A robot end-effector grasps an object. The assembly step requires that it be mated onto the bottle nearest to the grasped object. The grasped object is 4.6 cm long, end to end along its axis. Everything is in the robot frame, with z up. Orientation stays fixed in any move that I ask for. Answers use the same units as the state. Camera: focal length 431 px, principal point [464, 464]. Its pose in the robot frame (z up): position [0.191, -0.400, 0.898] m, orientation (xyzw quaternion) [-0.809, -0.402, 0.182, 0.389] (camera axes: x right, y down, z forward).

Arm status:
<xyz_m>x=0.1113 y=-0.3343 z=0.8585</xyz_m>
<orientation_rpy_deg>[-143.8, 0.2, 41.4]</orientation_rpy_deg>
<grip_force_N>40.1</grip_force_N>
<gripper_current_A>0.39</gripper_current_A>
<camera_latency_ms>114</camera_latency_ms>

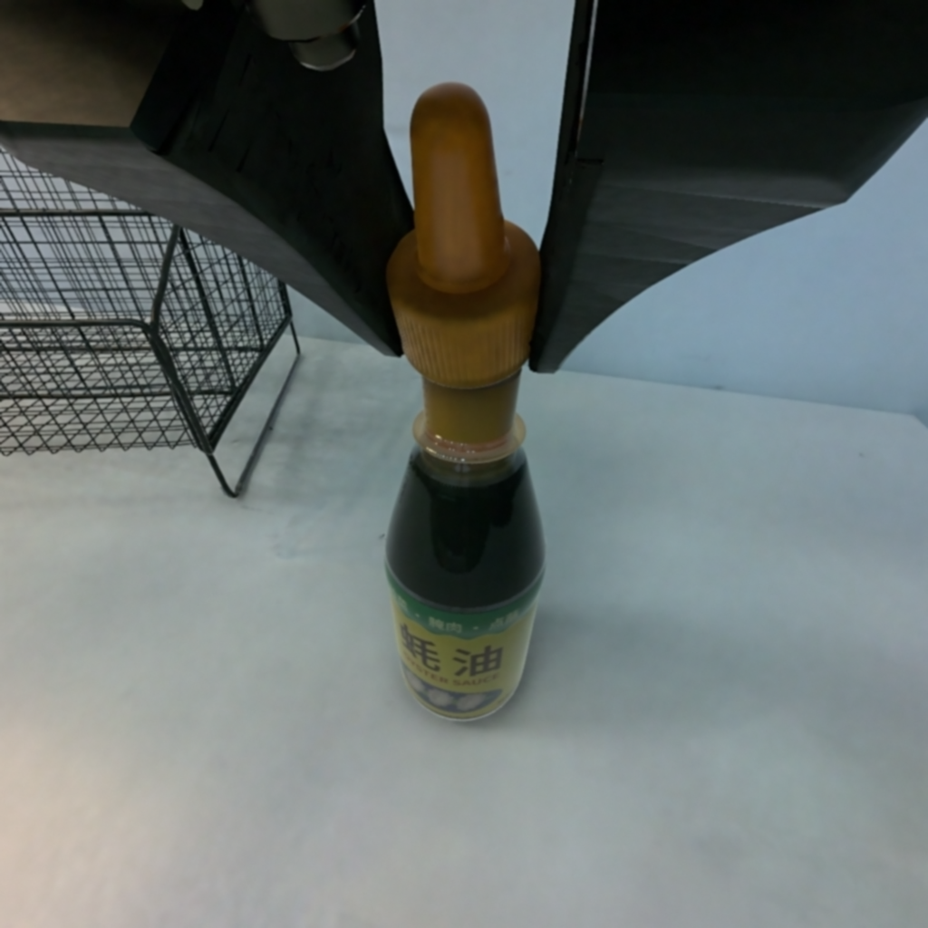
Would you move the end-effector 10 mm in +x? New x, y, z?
x=0.1213 y=-0.3343 z=0.8585
